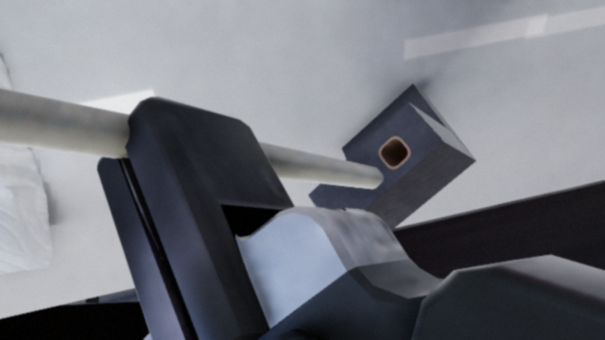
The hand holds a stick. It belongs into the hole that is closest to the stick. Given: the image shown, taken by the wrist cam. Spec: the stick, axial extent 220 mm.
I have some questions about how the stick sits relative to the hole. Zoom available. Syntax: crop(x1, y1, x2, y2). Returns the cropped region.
crop(310, 130, 440, 260)
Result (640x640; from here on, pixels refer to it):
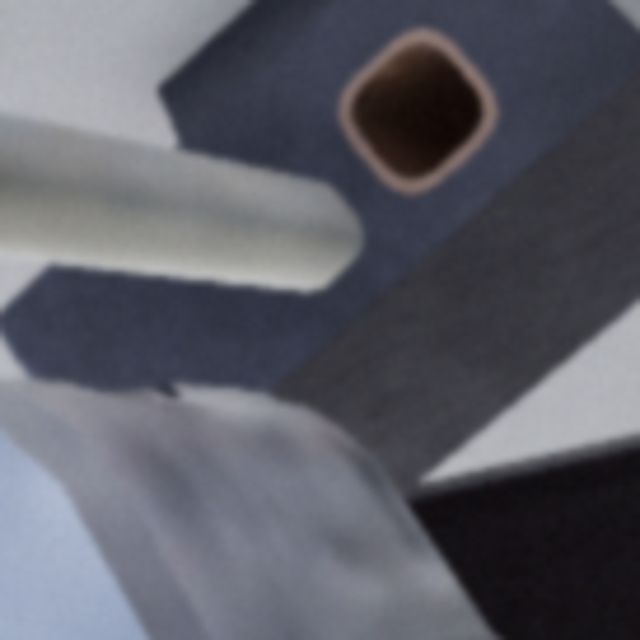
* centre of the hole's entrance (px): (416, 111)
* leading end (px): (318, 237)
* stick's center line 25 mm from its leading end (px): (97, 199)
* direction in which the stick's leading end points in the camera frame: [0.57, 0.09, 0.81]
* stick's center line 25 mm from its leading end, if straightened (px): (123, 196)
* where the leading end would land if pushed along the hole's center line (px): (378, 249)

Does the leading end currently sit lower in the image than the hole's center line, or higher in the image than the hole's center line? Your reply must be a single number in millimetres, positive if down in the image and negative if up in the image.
+9.0

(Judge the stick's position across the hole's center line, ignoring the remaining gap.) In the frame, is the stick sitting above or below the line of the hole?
Below

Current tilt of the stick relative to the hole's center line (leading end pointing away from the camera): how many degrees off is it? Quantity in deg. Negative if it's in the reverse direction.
-3
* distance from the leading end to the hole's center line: 9.0 mm
